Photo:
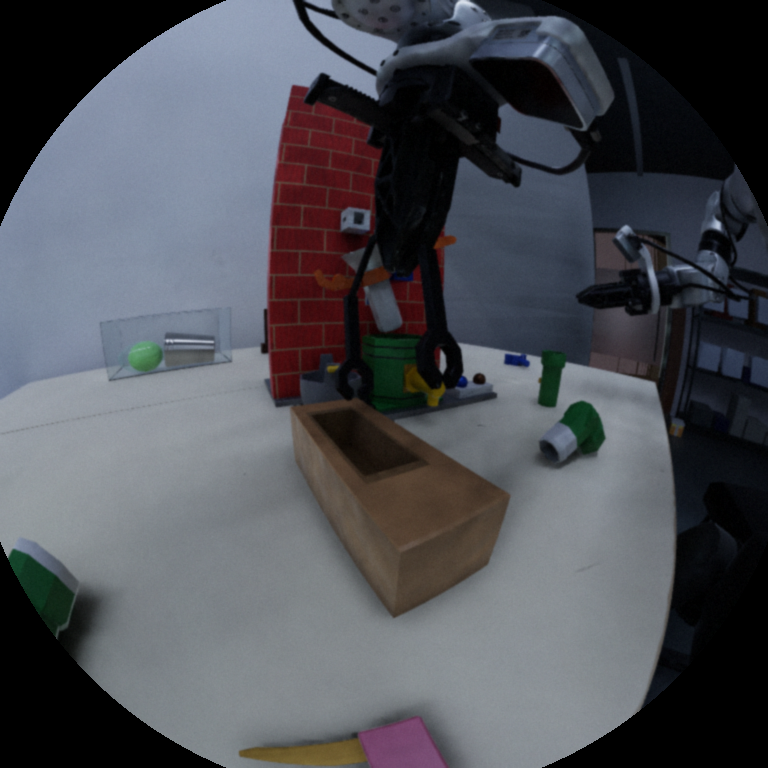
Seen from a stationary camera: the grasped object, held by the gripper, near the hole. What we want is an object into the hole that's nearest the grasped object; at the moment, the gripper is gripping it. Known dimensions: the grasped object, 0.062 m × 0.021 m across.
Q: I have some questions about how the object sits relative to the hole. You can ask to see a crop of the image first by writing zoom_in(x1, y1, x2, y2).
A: zoom_in(230, 210, 570, 550)
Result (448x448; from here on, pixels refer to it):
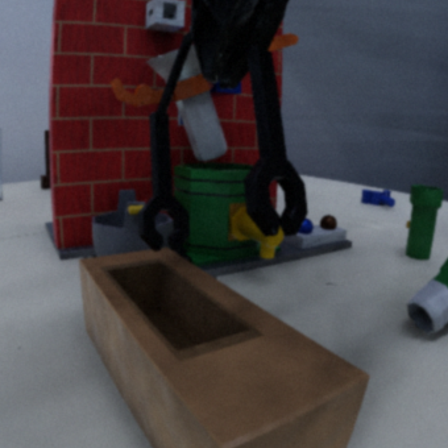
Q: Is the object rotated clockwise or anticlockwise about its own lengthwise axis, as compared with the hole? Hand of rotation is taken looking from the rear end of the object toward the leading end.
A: Anticlockwise
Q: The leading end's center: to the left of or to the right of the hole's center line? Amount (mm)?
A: 16 mm right
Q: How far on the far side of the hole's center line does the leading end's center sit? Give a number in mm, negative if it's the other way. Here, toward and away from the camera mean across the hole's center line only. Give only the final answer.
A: -2
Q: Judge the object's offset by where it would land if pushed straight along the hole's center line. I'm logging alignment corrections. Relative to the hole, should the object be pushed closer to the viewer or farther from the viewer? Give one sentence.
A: It should be pushed farther from the viewer.
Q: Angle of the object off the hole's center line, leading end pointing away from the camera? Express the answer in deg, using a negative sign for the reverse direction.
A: -20
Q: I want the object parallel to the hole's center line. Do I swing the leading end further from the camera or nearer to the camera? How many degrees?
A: 20 degrees further
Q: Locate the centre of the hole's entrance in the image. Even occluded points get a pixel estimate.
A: (166, 296)
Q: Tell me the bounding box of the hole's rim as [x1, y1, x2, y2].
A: [106, 262, 250, 350]
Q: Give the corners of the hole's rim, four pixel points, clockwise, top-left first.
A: (106, 270), (160, 262), (250, 329), (176, 350)
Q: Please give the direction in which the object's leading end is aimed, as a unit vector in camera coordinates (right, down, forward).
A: [0.07, 0.99, -0.09]
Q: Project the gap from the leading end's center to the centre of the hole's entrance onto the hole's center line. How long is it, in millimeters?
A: 20 mm
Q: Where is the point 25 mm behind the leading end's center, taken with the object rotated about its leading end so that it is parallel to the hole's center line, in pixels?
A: (215, 167)
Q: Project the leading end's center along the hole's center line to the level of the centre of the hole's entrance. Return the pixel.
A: (211, 299)
